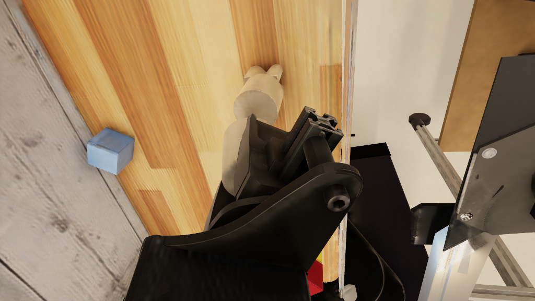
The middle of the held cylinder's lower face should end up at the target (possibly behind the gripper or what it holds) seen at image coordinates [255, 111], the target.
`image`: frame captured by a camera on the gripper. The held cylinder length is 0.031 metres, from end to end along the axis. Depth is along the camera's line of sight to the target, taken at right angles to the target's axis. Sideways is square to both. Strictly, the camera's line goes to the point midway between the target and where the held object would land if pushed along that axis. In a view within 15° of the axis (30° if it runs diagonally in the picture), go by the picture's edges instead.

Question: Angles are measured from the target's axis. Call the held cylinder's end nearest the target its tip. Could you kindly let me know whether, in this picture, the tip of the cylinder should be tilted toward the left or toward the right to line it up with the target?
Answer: The tip should be tilted toward the right.

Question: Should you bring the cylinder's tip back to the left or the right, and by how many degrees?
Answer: The right, 16°

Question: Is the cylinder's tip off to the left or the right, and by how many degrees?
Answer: The left, 16°

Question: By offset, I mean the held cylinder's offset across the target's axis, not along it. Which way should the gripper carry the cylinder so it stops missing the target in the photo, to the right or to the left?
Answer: It should carry it to the left.

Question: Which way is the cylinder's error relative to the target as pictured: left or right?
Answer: Right

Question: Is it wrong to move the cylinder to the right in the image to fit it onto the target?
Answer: Yes
